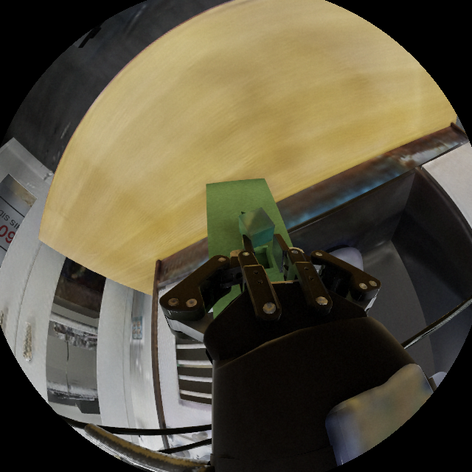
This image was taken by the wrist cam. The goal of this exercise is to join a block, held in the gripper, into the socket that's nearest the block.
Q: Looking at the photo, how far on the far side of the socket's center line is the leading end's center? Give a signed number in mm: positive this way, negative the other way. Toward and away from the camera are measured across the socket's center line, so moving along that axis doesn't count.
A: 16.1
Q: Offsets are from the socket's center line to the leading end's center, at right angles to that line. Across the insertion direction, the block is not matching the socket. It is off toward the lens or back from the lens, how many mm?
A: Back from the lens, 16.1 mm.
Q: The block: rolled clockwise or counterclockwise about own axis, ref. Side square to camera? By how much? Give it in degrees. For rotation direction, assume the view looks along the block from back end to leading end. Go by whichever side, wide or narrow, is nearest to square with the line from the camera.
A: counterclockwise, 31 degrees
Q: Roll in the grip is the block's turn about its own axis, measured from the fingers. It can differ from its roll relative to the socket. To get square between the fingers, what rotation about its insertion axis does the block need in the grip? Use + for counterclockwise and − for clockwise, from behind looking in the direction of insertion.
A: -22°
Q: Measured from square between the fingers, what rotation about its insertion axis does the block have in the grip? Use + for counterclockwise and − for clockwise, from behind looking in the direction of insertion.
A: 22°
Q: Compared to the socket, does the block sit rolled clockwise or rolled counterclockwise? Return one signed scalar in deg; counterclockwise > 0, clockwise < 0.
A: 16
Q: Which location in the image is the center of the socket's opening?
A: (257, 257)
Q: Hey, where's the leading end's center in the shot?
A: (255, 235)
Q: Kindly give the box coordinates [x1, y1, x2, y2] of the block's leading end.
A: [239, 222, 272, 250]
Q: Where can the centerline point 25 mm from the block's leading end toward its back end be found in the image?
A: (256, 220)
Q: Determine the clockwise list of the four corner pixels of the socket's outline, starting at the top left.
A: (242, 248), (267, 245), (273, 267), (247, 271)
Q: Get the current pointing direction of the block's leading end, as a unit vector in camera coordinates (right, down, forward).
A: [0.06, 0.56, 0.83]
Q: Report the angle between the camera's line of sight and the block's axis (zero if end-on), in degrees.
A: 34 degrees
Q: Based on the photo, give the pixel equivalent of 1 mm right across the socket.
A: 0.9
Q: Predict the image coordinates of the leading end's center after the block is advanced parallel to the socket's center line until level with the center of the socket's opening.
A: (254, 244)
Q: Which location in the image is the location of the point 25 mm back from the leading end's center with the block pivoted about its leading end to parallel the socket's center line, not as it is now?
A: (257, 219)
